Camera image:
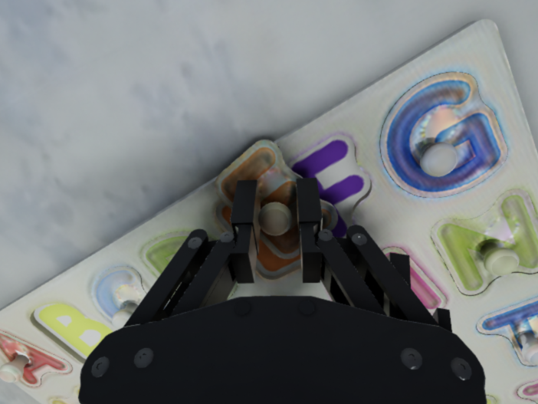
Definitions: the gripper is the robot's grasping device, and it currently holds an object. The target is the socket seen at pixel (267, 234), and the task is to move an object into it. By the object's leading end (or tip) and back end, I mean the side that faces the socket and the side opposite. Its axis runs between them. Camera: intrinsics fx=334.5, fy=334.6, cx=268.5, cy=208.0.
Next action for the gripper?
Swing the object's back end 7 degrees to the far side, pivoting on its leading end. Twist it 8 degrees clockwise, as seen from its back end. Shift the object 2 mm left and 20 mm to the far side. Then push it straight in.
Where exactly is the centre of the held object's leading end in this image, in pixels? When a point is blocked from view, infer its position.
(276, 200)
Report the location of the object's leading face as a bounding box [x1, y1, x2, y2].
[209, 130, 343, 262]
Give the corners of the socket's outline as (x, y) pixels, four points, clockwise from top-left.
(207, 212), (265, 174), (325, 255), (268, 285)
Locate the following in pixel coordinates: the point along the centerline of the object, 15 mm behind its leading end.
(275, 213)
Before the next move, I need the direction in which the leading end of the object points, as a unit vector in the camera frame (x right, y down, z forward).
[0.06, -0.32, 0.95]
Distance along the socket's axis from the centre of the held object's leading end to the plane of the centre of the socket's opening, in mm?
7 mm
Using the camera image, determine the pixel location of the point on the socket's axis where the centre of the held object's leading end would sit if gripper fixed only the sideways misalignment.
(265, 242)
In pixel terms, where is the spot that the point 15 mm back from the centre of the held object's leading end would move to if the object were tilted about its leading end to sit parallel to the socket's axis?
(274, 217)
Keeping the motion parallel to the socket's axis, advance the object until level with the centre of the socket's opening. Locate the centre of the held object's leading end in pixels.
(277, 193)
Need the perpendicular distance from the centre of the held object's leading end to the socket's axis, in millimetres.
20 mm
